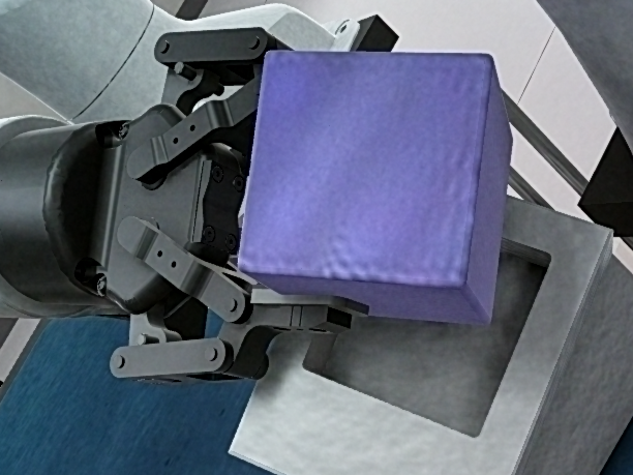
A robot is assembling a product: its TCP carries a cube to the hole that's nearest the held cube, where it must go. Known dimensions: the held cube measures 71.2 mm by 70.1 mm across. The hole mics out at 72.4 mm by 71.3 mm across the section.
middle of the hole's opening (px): [423, 312]
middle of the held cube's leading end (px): [407, 225]
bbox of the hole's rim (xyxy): [300, 192, 553, 439]
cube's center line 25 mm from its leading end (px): [393, 206]
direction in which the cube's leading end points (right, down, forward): [0.23, 0.08, 0.97]
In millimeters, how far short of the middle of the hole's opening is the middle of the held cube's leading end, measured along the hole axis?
Can't tell exactly from nearly end-on: roughly 0 to 21 mm. A side view would settle it.
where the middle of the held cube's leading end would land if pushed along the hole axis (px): [408, 226]
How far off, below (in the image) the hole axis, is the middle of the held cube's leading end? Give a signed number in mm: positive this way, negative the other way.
-32.8
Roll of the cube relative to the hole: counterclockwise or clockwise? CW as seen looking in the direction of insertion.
counterclockwise
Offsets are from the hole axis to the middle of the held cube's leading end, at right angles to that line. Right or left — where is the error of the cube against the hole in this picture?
Left
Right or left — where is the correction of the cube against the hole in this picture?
Right
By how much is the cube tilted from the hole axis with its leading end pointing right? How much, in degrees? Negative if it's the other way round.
-0.3
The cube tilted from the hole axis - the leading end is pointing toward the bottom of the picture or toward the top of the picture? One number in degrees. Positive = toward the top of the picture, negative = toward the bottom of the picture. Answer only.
0.5
